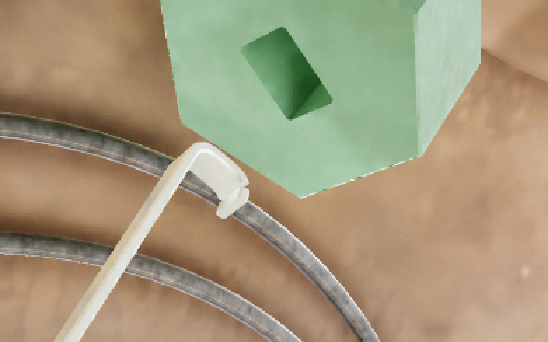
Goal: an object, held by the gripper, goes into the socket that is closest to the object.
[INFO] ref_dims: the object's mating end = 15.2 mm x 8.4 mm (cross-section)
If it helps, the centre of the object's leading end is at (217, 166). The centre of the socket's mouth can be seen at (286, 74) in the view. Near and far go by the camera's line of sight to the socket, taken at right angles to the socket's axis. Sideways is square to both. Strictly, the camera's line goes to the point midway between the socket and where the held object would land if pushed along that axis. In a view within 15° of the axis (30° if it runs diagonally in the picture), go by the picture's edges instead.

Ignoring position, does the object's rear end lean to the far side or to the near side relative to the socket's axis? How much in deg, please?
3° to the far side

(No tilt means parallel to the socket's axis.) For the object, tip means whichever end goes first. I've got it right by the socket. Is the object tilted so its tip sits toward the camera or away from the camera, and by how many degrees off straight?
Tip toward the camera, 3°

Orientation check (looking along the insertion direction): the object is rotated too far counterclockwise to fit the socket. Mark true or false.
True

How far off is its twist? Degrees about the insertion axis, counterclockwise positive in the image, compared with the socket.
+13

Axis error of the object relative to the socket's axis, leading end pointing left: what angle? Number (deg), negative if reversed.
6

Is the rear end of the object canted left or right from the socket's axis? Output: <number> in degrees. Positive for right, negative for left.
6

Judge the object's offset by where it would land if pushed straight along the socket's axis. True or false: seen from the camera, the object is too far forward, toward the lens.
False

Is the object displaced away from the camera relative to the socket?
Yes

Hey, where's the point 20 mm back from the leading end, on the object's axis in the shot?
(175, 234)

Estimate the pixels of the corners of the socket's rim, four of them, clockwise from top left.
(238, 48), (283, 25), (334, 101), (288, 121)

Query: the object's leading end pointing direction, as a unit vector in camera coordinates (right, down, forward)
[0.48, -0.69, 0.55]

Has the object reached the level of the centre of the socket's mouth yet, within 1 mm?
No

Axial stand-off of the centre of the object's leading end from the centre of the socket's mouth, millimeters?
31.8 mm

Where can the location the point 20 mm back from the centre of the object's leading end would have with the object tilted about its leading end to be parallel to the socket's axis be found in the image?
(169, 225)

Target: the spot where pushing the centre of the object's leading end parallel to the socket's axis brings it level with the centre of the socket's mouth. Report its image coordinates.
(285, 83)
